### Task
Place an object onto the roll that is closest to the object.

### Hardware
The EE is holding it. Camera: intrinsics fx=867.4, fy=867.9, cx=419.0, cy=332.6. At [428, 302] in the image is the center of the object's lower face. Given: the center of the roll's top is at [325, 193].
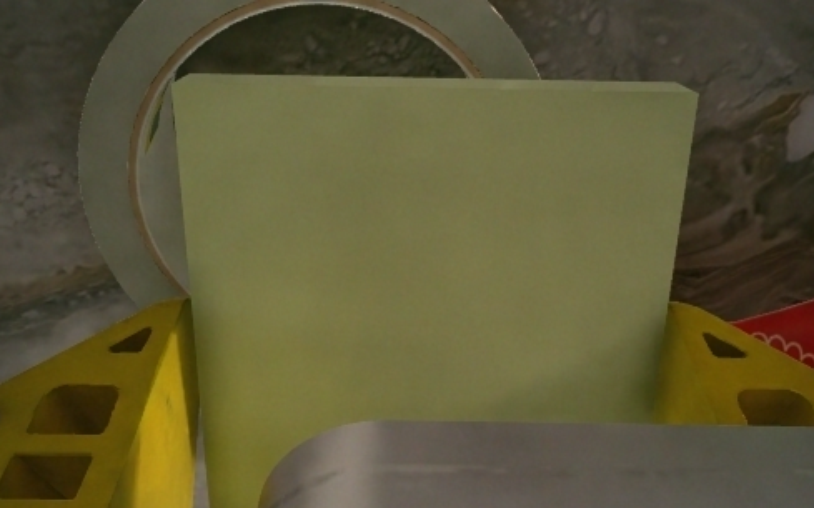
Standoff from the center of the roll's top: 41 mm
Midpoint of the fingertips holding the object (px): [429, 313]
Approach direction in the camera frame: [-0.10, -0.52, 0.85]
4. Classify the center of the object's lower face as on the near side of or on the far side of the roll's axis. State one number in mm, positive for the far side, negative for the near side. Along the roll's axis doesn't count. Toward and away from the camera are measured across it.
5
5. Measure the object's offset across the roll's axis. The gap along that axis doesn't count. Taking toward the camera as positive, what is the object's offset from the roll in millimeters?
-5 mm
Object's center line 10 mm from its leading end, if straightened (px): [435, 332]
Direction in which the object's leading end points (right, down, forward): [-0.02, -0.40, 0.91]
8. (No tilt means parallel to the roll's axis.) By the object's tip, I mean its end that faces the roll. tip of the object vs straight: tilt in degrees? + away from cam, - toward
+8°
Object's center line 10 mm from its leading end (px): [430, 325]
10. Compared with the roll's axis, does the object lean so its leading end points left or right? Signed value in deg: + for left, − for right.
-4
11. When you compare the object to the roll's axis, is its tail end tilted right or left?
Left
